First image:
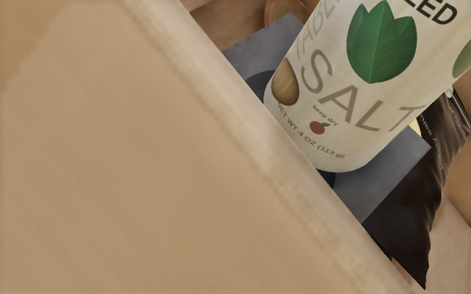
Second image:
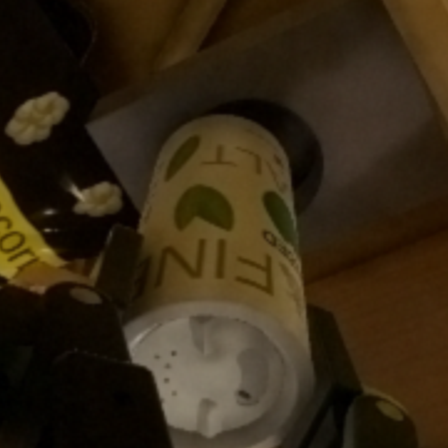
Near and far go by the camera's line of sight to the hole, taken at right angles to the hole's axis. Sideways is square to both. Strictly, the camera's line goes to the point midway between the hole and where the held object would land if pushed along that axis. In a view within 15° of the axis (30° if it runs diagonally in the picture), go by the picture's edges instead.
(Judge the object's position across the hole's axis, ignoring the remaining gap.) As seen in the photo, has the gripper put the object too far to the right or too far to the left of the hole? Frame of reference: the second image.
It has put it too far to the left.

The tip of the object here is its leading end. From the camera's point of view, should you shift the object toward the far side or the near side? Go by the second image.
The near side

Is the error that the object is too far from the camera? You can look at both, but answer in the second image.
Yes

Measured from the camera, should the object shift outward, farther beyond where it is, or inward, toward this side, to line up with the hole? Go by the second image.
Inward
